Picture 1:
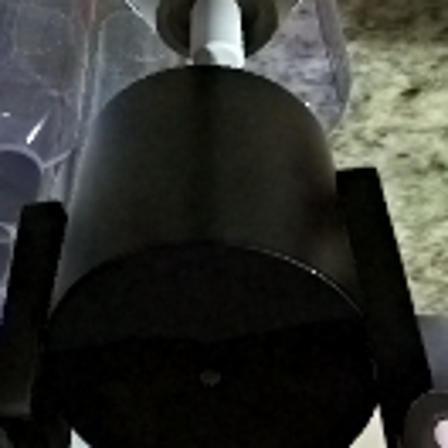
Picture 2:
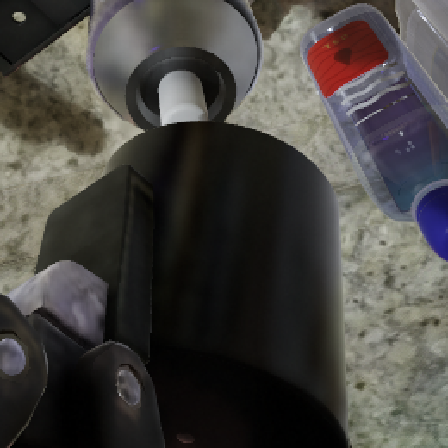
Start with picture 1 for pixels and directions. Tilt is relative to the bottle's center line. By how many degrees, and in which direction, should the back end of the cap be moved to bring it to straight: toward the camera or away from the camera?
16°, away from the camera

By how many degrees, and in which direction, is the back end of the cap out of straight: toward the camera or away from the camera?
16°, toward the camera

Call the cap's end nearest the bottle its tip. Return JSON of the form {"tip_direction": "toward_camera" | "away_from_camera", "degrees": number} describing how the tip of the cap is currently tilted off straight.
{"tip_direction": "away_from_camera", "degrees": 16}

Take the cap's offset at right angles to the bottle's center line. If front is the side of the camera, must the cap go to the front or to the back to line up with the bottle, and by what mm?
To the front, 3 mm.

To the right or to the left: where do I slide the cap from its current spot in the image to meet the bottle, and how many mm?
To the right, 4 mm

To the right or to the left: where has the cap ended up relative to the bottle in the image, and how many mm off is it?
To the left, 4 mm
